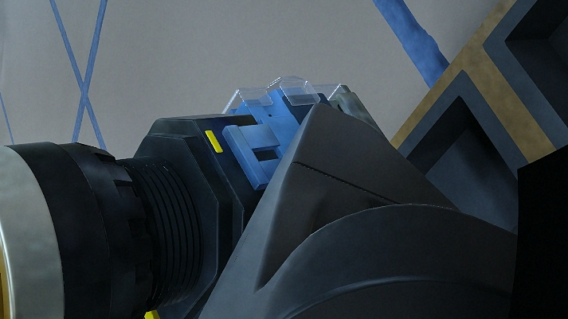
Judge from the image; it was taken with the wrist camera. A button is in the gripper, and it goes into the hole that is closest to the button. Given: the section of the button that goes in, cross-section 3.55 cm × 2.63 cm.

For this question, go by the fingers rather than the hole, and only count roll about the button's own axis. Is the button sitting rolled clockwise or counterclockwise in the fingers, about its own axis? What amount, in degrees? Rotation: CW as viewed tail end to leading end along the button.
6° clockwise

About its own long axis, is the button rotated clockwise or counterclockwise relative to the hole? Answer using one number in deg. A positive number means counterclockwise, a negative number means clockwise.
+1

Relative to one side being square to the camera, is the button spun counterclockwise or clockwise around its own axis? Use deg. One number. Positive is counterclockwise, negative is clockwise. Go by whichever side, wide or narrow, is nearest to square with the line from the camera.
+28

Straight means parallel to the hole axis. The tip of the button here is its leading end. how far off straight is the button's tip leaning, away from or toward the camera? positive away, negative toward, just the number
+10°

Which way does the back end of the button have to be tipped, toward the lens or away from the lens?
Away from the lens

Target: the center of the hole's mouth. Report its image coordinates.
(445, 200)

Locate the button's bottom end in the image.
(336, 190)

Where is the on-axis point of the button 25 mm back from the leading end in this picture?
(228, 213)

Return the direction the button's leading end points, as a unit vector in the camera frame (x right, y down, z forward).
[0.72, -0.10, 0.69]

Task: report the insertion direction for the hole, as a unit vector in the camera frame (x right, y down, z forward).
[0.83, -0.12, 0.54]

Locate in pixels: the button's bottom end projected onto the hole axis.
(341, 223)

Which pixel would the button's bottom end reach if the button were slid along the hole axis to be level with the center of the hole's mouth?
(440, 170)
